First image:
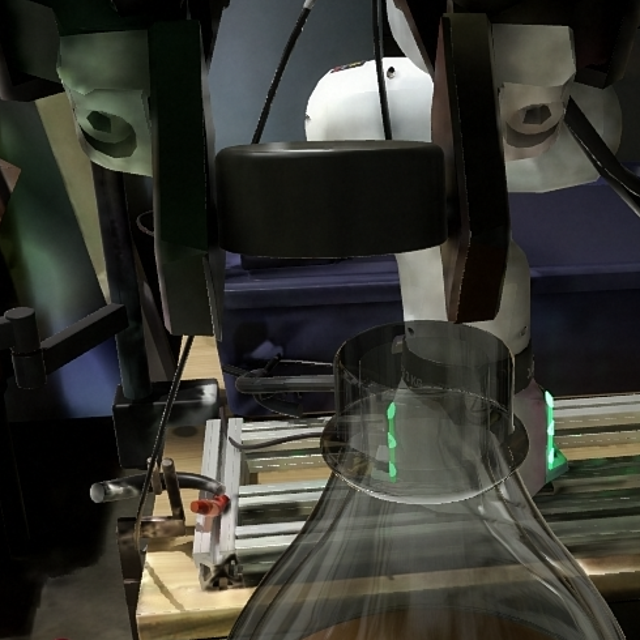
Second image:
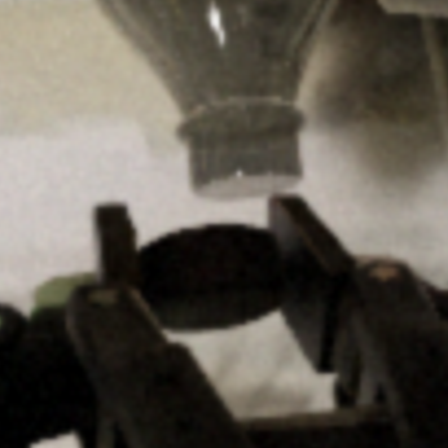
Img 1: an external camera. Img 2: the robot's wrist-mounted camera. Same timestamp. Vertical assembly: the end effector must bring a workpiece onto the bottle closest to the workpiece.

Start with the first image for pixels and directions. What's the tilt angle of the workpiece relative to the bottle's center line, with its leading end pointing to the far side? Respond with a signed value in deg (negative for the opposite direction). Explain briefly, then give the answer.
If it were straight, the workpiece would be seen about 71° from end-on
It's seen about 83° from end-on
Its tail end leans 83 - 71 = 12° to the far side, so its leading end points to the near side
=> -12
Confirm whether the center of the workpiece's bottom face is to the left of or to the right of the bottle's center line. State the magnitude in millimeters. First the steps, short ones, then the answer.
Leading end at (334, 243), bottle at (423, 351)
Gap along the axis ≈ 14.5 mm
Pushed straight on, it lands at (339, 342)
Its miss has a component of 82.7 px left
Scale that way ≈ 7.33 px/mm
Offset = 82.7 / 7.33 = 11.3 mm
=> 11.3 mm left
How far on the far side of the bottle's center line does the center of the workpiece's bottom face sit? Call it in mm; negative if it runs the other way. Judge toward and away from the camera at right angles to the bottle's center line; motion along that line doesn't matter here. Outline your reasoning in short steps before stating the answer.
The first image: leading end at (334, 243), bottle at (423, 351)
The second image: leading end at (205, 253), bottle at (246, 188)
Let g be the gap along the axis, d the offset away from the first image's camera, and s the offset to the right in the first image
s ≈ -11.3 mm
In the first image it looks 14.7 mm out along the axis: 0.91 g + 0.41 d + 0.01 s = 14.7
In the second image it looks 12.3 mm out along the axis: 0.97 g - 0.23 d + 0.07 s = 12.3
Solving: g = 14.5 mm, d = 4.0 mm
=> 4.0
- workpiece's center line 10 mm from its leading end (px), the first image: (331, 166)
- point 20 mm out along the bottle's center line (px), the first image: (419, 210)
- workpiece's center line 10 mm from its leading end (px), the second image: (211, 299)
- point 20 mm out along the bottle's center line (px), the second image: (254, 280)
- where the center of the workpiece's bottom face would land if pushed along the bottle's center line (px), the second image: (200, 184)
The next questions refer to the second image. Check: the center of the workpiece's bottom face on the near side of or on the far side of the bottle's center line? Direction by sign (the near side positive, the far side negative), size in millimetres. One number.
7.0
